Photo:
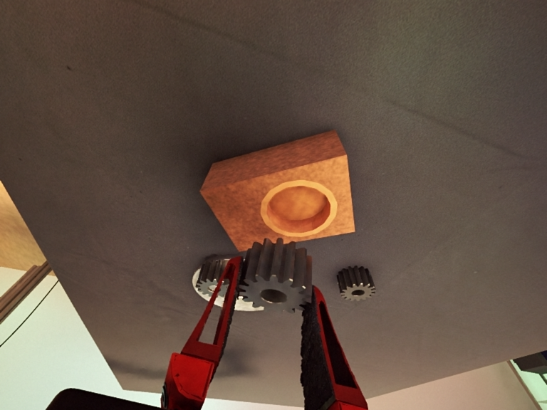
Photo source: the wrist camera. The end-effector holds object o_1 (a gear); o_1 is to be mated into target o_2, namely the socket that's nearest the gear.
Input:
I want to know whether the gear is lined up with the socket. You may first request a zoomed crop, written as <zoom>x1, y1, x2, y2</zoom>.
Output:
<zoom>160, 120, 360, 320</zoom>
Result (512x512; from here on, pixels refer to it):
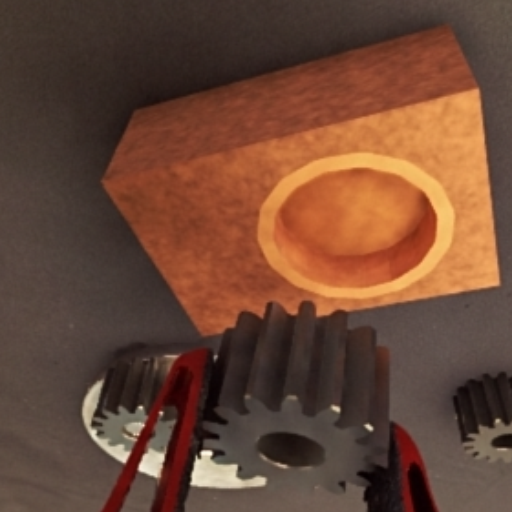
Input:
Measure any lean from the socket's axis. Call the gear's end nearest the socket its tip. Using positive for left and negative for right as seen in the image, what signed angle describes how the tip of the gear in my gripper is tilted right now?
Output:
-7°
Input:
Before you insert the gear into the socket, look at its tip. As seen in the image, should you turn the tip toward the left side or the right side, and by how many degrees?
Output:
The left side, 7 degrees
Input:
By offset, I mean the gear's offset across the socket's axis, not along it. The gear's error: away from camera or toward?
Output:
Away from the camera.
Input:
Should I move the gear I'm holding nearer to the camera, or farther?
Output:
I should move it nearer.
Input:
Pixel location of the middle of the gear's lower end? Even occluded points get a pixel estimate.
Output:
(305, 355)
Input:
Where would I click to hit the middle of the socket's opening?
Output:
(354, 233)
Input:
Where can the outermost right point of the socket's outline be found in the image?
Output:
(438, 231)
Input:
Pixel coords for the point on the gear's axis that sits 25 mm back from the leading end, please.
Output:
(290, 450)
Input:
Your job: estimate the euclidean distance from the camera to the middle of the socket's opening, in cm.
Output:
16.6 cm
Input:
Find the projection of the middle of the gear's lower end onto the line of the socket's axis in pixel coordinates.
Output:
(363, 337)
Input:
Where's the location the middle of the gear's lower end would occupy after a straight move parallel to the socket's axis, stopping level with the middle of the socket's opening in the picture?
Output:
(306, 252)
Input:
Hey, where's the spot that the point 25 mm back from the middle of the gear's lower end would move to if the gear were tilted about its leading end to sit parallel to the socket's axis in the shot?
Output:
(303, 451)
